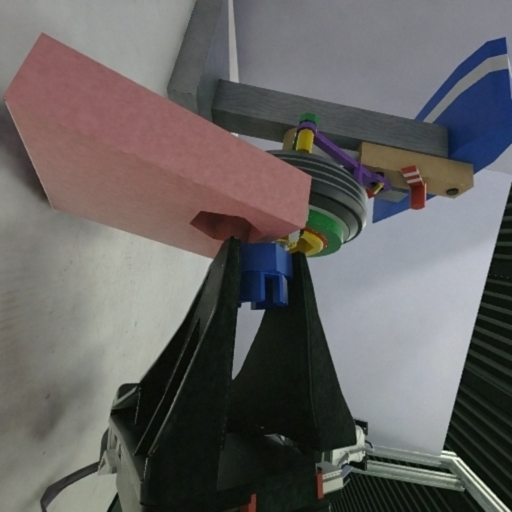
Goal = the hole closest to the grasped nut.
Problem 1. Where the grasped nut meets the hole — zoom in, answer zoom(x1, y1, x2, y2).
zoom(170, 150, 380, 360)
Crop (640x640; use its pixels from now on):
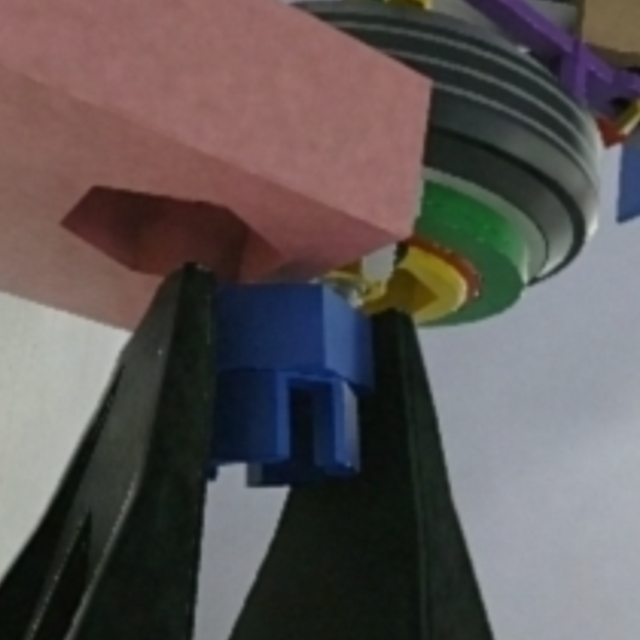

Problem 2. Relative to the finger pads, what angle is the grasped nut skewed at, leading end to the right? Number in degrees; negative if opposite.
0

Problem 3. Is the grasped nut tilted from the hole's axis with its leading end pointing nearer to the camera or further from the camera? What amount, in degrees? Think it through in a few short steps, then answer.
If it were straight, the grasped nut would be seen about 72° from end-on
It's seen about 70° from end-on
Its tail end leans 72 - 70 = 2° nearer to the camera, so its leading end points further from the camera
=> Further, 2°

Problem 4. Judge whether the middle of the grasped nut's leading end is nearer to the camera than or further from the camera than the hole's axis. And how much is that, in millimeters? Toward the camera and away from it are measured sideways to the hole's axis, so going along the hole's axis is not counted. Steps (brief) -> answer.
Leading end at (263, 318), hole at (173, 242)
Gap along the axis ≈ 7.1 mm
Pushed straight in, it lands at (270, 276)
Its miss has a component of 13.3 px further from the camera
Scale that way ≈ 2.43 px/mm
Offset = 13.3 / 2.43 = 5.5 mm
=> Further, 5.5 mm

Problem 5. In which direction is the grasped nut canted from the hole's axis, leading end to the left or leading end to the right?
Left

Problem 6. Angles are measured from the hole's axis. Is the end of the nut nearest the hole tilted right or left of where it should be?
left

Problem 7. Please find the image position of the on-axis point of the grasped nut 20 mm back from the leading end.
(264, 447)

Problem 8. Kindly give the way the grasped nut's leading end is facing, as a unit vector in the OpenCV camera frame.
[-0.01, -0.94, 0.33]

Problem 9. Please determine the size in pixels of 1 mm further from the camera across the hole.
2.6

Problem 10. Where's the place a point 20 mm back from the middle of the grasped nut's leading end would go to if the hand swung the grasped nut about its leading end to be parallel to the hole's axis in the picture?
(239, 445)
